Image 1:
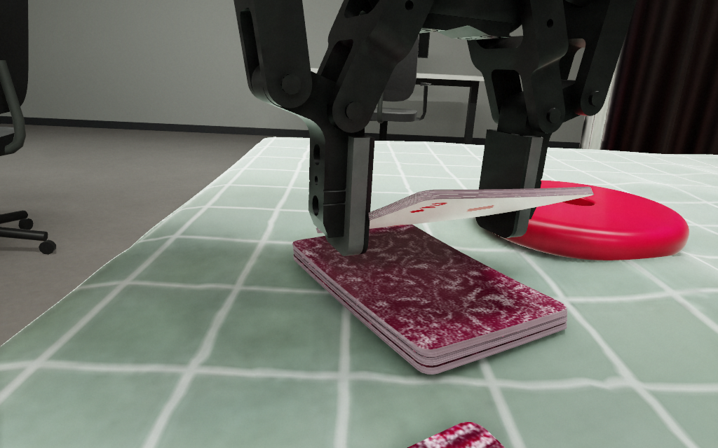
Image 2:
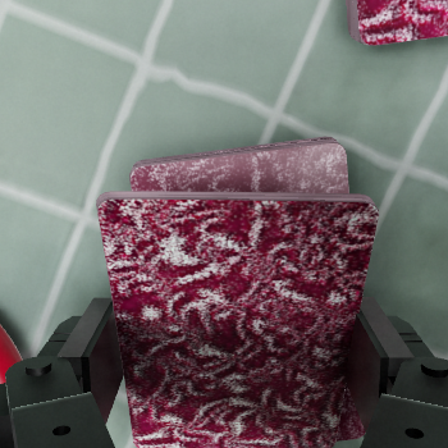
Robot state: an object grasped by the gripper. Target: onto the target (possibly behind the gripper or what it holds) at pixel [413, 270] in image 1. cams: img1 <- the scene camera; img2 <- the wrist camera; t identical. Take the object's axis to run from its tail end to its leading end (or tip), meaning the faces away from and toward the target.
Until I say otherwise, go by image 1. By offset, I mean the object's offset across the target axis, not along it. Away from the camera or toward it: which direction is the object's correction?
Toward the camera.
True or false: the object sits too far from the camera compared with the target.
True
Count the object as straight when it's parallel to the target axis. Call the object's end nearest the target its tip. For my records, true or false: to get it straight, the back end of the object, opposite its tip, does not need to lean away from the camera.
True
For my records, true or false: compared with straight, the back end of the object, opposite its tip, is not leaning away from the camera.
False
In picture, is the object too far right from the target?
Yes
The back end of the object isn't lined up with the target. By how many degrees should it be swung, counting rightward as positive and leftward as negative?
+12°
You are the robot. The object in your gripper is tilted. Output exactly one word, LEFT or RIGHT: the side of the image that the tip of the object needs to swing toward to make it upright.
LEFT
